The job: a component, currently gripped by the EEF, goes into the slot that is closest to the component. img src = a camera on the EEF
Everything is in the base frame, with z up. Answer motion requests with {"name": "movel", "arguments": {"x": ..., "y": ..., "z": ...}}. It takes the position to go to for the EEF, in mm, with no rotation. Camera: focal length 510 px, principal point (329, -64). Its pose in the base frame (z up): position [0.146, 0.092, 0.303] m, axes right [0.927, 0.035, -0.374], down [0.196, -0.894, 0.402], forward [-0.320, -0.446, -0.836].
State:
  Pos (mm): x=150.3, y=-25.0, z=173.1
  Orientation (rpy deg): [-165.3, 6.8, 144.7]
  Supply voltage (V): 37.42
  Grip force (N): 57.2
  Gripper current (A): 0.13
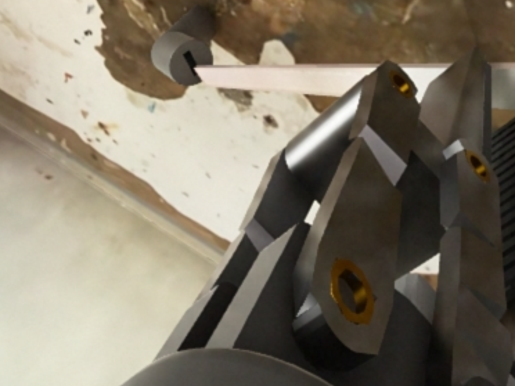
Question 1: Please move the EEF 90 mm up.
{"name": "movel", "arguments": {"x": 150.3, "y": -25.0, "z": 263.1}}
